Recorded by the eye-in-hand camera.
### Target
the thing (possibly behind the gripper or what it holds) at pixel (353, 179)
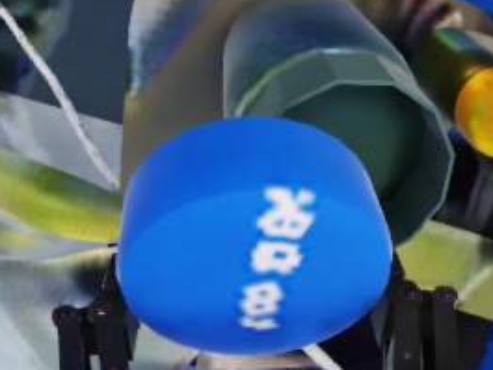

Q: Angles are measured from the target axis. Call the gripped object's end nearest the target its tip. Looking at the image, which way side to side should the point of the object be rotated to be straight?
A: Left
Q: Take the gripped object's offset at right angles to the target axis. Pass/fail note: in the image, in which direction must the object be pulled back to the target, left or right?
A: Right
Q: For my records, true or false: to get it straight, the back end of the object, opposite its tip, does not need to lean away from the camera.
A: True
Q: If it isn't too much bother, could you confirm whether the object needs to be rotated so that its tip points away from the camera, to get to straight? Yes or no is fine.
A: Yes
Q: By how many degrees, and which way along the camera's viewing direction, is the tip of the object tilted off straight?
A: 11° toward the camera
